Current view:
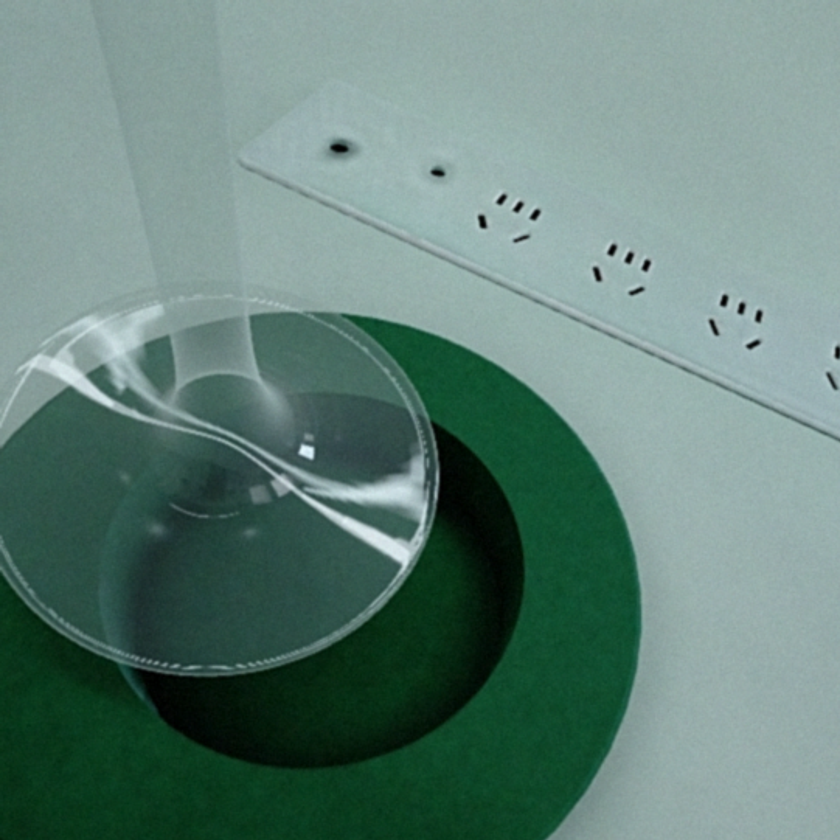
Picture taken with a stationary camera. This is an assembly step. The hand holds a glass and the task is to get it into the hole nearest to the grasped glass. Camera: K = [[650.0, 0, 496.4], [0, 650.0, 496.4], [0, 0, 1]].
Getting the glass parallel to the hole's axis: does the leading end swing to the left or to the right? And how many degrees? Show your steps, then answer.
Leading end at (233, 462)
50 mm back along its center line: (200, 249)
If it were straight, that would be at (167, 185)
The difference has a component of 27.7 px to the right
At about 11.24 px/mm, that's 27.7 / 11.24 = 2.5 mm
Its top leans asin(2.5 / 50) = 3° that way, so its leading end points to the left
=> Right, 3 degrees
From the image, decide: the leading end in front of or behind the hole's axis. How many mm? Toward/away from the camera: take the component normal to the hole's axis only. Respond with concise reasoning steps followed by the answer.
Leading end at (233, 462), hole at (327, 551)
Gap along the axis ≈ 15.0 mm
Pushed straight in, it lands at (243, 508)
Its miss has a component of 54.1 px away from the viewer
Scale that way ≈ 4.86 px/mm
Offset = 54.1 / 4.86 = 11.1 mm
=> Behind, 11.1 mm
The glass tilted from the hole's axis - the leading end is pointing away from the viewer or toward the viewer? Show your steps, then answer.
If it were straight, the glass would be seen about 34° from end-on
It's seen about 24° from end-on
Its top leans 34 - 24 = 10° toward the viewer, so its leading end points away from the viewer
=> Away
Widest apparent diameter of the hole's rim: 427 px
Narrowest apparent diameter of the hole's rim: 373 px
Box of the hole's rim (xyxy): [99, 392, 524, 767]
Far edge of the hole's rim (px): (301, 392)
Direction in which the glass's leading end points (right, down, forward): [-0.30, 0.36, 0.88]
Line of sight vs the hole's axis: 26 degrees
